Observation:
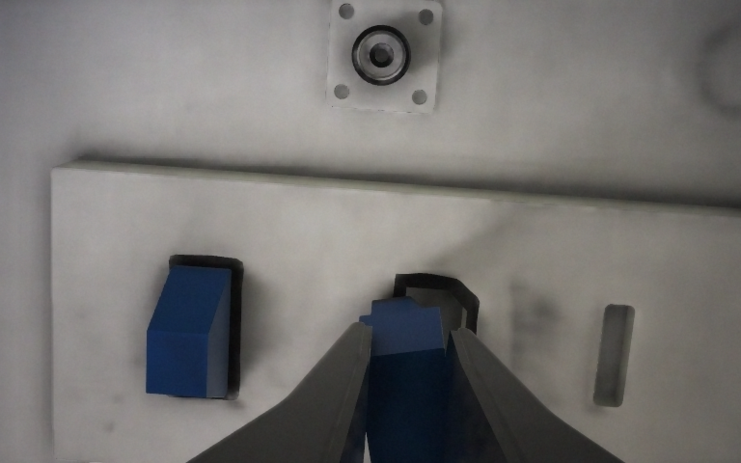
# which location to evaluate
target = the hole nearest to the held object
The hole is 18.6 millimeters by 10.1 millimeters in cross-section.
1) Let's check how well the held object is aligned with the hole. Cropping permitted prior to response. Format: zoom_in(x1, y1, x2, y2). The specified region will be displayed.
zoom_in(280, 210, 520, 450)
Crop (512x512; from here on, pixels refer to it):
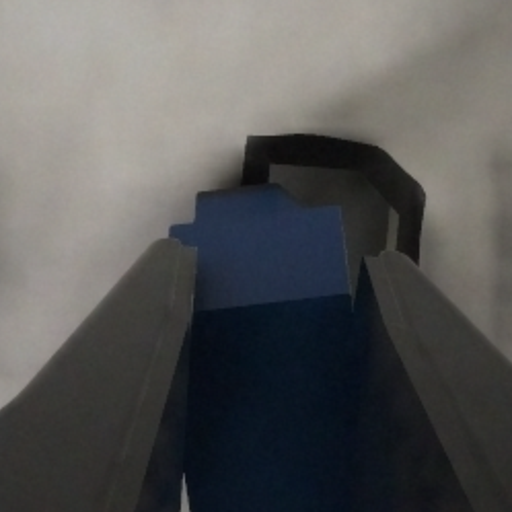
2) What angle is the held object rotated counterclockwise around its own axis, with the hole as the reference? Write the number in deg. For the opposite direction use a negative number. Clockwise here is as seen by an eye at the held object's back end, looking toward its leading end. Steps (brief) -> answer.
Across its leading end, its midline runs from (213, 301) to (333, 287)
Matched to the hole, that would run from (212, 290) to (333, 299)
So it's rolled about 12° counterclockwise
Final answer: 12
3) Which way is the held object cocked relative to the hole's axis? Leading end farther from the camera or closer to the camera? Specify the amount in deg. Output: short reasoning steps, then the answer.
If it were straight, the held object would be seen about 20° from end-on
It's seen about 24° from end-on
Its back end leans 24 - 20 = 4° farther from the camera, so its leading end points closer to the camera
Final answer: closer, 4°
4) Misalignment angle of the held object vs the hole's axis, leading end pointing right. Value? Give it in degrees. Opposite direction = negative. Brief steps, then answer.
Leading end at (273, 294)
20 mm back along its center line: (275, 421)
If it were straight, that would be at (276, 401)
The difference has a component of 1.7 px left
At about 15.7 px/mm, that's 1.7 / 15.7 = 0.1 mm
Its back end leans asin(0.1 / 20) = 0° that way
Final answer: 0
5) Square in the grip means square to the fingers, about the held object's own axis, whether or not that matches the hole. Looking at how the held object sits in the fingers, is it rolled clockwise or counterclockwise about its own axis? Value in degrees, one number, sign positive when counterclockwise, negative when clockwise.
11
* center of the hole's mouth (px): (326, 286)
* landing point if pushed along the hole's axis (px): (273, 285)
